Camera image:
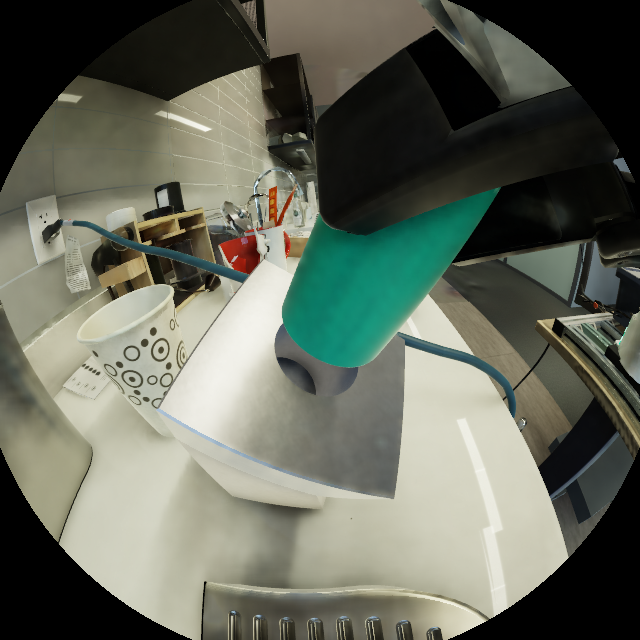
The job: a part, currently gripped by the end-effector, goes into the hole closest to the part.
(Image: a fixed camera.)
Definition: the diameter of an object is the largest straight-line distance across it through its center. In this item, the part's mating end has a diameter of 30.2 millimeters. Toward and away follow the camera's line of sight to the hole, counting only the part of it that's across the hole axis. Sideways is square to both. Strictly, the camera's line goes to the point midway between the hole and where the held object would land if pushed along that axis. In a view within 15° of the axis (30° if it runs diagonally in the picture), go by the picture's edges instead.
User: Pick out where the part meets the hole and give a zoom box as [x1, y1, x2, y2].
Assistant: [140, 190, 450, 500]
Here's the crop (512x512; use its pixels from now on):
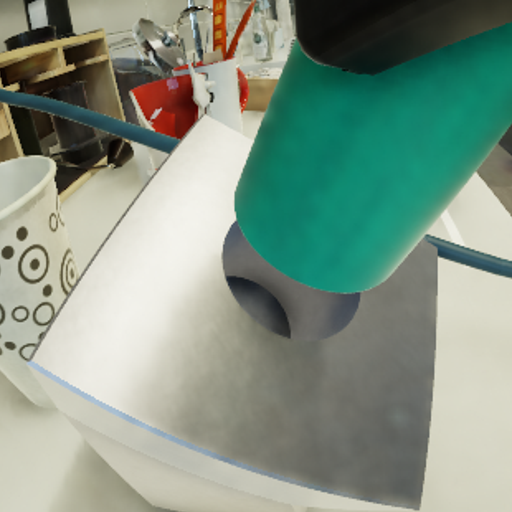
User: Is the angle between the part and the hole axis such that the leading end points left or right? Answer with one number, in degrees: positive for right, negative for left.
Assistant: 8.9
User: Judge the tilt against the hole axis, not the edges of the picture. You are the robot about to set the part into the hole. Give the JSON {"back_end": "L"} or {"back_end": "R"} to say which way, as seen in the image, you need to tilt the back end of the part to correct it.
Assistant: {"back_end": "R"}
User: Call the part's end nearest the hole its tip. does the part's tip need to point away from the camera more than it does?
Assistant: yes
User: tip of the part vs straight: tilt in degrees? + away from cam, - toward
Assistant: -3.9°
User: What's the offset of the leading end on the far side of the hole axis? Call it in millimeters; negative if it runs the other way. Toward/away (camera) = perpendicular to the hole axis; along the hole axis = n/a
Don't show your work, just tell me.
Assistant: -4.9
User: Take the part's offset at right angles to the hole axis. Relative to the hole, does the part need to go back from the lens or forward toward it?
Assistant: Back from the lens, 4.9 mm.
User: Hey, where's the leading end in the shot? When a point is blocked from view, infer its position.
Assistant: [319, 220]
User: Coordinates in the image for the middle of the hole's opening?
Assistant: [296, 267]
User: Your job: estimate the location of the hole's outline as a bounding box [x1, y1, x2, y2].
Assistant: [221, 204, 360, 340]
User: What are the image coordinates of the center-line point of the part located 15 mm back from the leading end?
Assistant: [359, 149]
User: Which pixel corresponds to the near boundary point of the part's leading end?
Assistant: [271, 269]
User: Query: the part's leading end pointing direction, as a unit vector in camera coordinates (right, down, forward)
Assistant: [-0.36, 0.69, 0.63]
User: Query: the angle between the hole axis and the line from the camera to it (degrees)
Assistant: 40.0
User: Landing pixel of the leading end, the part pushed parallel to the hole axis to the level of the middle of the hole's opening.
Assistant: [273, 272]
